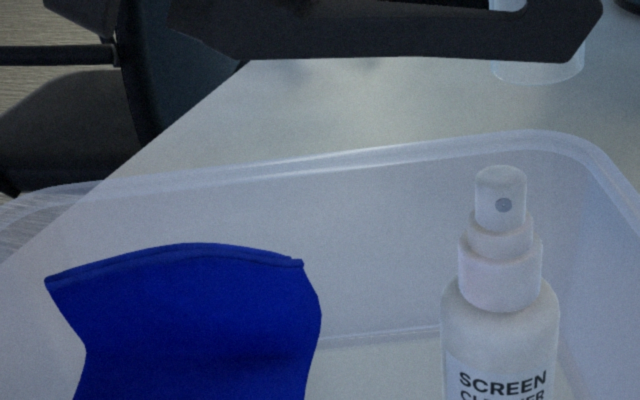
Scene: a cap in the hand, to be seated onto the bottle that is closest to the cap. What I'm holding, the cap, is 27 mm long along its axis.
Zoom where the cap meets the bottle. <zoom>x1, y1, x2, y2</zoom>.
<zoom>390, 10, 640, 260</zoom>
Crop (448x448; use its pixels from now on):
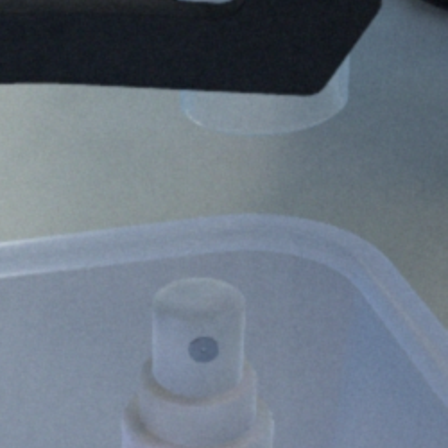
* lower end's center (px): (262, 103)
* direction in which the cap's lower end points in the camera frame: [0.17, 0.83, 0.53]
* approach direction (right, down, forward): [0.12, 0.84, 0.53]
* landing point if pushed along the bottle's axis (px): (253, 296)
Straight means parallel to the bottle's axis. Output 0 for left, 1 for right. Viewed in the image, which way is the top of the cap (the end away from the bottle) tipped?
0
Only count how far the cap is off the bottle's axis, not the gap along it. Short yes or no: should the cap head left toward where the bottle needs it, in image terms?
Yes
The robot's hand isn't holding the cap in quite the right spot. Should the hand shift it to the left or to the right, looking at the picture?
It should shift it to the left.
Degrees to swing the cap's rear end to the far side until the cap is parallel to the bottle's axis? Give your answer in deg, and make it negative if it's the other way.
1
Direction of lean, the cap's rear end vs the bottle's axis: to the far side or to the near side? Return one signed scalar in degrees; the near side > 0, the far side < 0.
1
